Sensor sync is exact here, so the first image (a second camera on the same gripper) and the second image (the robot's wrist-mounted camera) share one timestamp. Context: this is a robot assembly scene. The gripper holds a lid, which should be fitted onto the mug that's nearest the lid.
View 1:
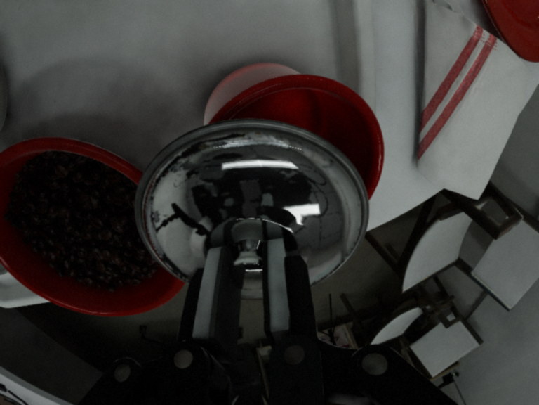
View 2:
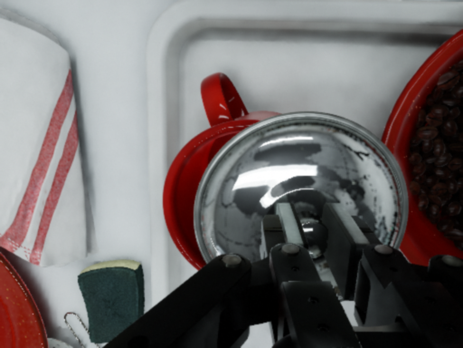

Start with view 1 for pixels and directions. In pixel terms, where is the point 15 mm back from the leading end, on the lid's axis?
(250, 260)
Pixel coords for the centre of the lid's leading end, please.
(251, 231)
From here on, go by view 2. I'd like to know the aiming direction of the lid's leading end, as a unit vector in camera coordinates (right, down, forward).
[-0.02, -0.30, 0.96]
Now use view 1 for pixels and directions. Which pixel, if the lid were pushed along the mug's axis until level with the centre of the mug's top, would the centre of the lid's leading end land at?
(245, 205)
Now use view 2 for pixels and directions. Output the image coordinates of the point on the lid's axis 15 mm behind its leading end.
(306, 231)
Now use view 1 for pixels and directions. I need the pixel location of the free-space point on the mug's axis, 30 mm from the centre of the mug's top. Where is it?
(321, 226)
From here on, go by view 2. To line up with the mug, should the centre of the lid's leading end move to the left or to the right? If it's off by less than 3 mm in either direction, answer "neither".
left
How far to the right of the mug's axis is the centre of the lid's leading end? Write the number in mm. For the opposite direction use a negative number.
24
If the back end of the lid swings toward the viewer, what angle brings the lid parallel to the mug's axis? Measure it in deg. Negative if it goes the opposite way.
0.0
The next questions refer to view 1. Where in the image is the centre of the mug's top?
(297, 181)
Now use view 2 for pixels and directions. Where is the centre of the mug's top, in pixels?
(248, 210)
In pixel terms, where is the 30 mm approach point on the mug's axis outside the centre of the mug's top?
(240, 234)
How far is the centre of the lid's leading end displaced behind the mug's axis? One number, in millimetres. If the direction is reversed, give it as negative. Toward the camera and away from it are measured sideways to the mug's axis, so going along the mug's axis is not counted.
-8
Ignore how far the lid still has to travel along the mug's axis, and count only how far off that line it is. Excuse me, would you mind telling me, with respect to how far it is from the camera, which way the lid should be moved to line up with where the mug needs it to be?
Farther from the camera
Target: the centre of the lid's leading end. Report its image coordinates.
(299, 217)
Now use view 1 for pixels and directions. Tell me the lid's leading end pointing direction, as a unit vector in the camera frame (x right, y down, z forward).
[-0.03, -0.61, 0.79]
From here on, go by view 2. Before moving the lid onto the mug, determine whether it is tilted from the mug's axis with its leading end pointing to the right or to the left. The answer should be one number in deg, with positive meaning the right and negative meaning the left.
-10.6
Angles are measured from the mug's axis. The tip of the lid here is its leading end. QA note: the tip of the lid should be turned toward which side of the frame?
Right
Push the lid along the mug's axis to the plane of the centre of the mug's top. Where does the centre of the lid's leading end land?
(300, 204)
